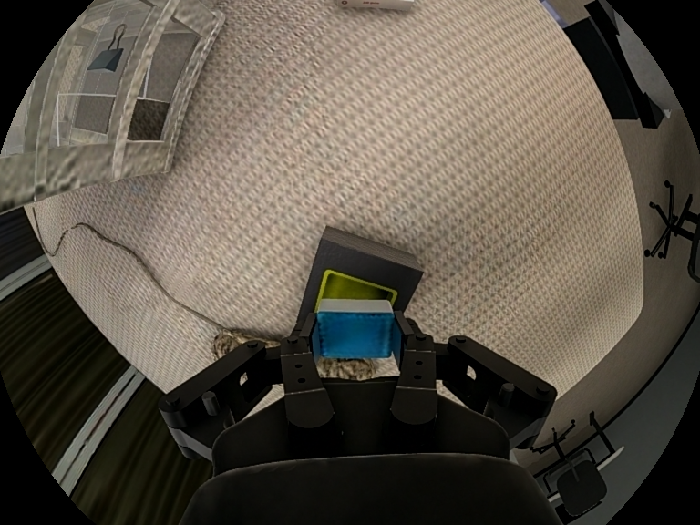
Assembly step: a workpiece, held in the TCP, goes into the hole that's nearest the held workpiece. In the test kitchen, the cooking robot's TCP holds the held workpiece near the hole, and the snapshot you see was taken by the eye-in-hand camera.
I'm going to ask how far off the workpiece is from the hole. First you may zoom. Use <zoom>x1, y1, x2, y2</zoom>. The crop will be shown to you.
<zoom>280, 250, 420, 390</zoom>
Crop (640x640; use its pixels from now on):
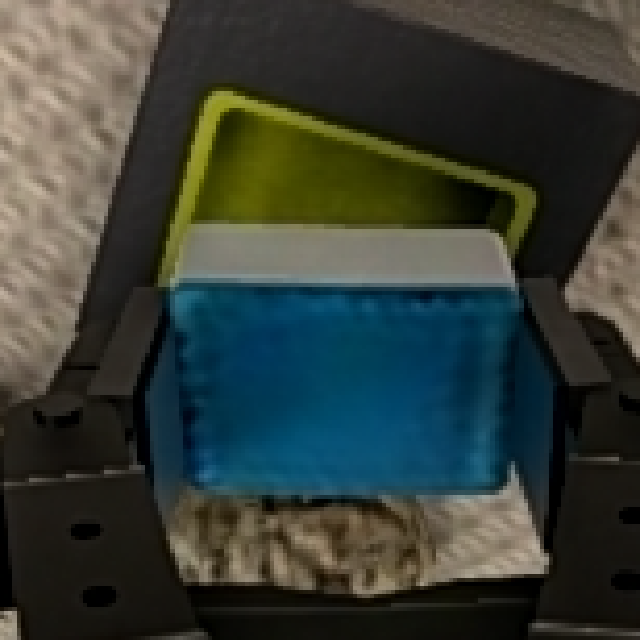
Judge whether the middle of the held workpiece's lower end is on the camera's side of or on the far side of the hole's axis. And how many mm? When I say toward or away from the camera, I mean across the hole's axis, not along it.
far side, 3 mm
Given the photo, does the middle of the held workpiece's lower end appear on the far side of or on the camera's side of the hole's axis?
far side
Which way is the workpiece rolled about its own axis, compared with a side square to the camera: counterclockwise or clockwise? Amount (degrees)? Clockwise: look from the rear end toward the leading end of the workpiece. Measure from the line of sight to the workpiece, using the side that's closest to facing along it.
clockwise, 4°
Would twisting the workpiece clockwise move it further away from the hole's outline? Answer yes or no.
No
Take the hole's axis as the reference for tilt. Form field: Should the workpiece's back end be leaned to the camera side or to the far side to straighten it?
The back end should be leaned 6° to the far side.
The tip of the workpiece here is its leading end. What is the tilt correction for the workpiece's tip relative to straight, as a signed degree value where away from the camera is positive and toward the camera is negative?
-6°
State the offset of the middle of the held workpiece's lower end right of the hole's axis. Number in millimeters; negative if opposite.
0
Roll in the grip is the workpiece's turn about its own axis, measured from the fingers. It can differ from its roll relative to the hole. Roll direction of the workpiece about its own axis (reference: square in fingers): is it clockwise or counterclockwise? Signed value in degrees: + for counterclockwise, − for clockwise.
-2
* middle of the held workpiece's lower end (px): [344, 325]
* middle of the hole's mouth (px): [341, 249]
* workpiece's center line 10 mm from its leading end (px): [345, 361]
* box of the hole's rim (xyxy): [161, 103, 529, 374]
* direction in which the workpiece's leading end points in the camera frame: [0.00, -0.28, 0.96]
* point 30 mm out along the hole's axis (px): [342, 367]
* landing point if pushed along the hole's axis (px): [343, 267]
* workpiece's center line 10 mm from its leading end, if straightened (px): [344, 367]
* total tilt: 6°
